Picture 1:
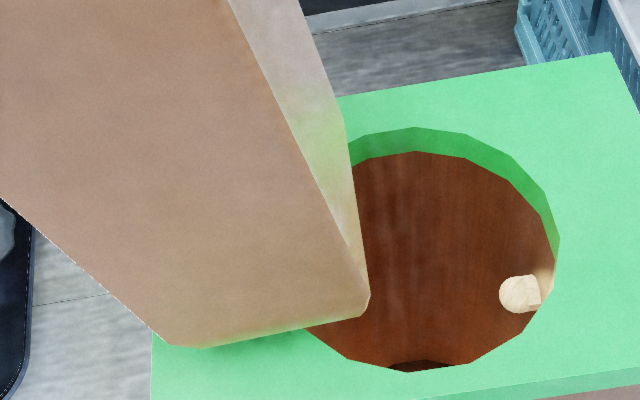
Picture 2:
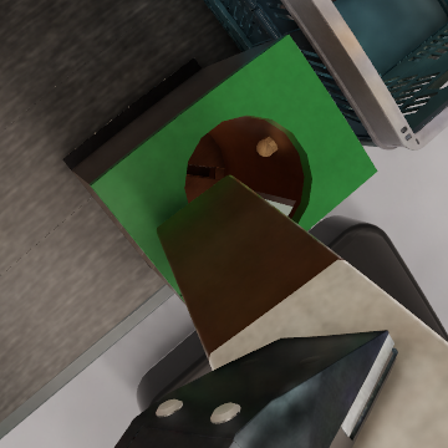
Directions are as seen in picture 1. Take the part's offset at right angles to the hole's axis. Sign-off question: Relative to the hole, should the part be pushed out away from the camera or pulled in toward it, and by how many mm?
Out away from the camera, 4.1 mm
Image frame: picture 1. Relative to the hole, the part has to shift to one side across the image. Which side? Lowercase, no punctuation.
right
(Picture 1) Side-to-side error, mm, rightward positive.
-30.7 mm
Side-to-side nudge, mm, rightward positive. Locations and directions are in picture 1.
30.7 mm
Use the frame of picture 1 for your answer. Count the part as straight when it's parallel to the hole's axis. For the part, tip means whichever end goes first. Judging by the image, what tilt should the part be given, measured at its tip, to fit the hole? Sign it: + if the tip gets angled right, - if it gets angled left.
-8°
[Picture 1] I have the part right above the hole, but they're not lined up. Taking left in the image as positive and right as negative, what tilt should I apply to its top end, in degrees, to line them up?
-8°
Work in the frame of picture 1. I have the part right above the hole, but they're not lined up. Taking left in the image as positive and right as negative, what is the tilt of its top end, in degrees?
8°
